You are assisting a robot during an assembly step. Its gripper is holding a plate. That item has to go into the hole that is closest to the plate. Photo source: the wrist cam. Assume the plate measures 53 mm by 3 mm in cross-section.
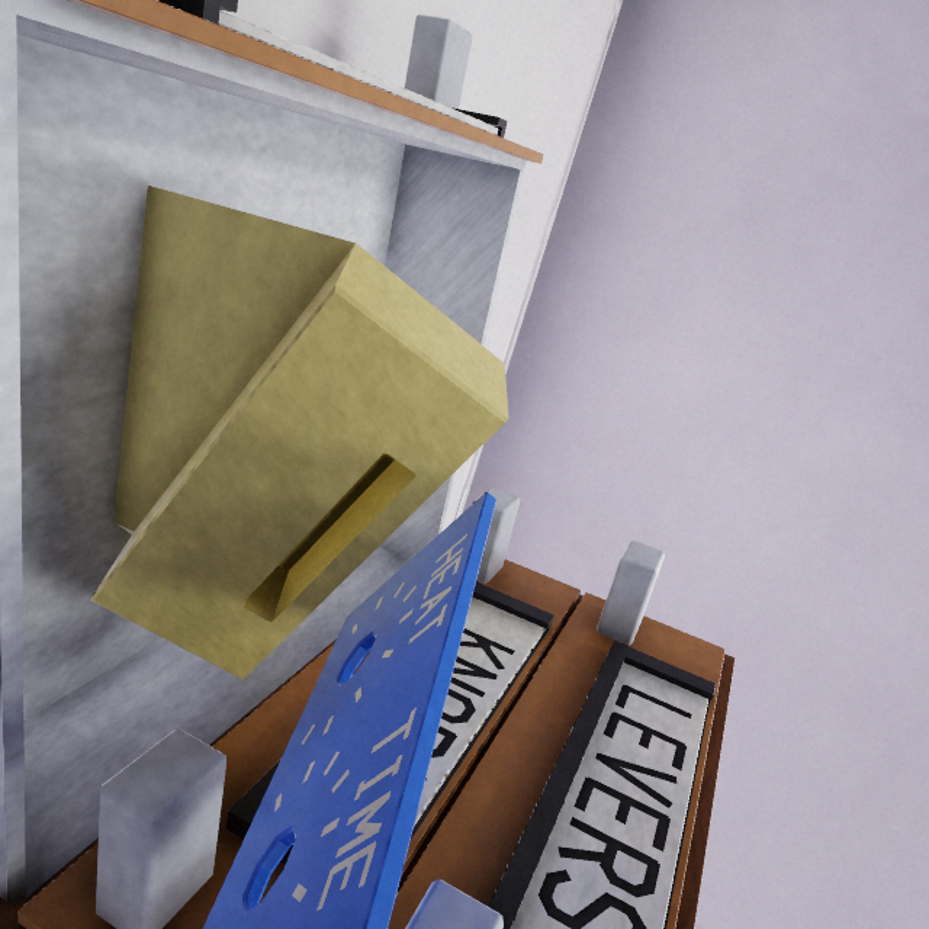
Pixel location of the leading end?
[416, 562]
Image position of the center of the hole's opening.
[323, 544]
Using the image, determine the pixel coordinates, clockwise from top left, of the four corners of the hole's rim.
[384, 452], [417, 475], [271, 623], [240, 605]
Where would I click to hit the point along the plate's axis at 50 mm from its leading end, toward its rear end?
[348, 741]
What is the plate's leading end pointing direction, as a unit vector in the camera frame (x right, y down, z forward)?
[0.17, -0.50, 0.85]
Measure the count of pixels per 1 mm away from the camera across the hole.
3.3
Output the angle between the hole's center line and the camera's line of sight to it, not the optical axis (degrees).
40°
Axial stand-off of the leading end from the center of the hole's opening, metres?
0.003 m
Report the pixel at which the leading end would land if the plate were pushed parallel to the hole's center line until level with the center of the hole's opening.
[417, 553]
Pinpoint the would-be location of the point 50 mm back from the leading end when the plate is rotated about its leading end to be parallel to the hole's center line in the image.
[396, 752]
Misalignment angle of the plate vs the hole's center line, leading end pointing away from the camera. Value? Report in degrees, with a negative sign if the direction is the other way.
0
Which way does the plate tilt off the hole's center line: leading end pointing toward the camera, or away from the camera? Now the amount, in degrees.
0°
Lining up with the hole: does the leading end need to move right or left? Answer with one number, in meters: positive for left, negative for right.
+0.022
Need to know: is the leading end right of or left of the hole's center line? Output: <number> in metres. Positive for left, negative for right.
-0.022
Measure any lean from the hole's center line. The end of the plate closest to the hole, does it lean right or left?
It leans right.
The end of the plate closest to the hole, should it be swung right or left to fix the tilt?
It should be swung left.
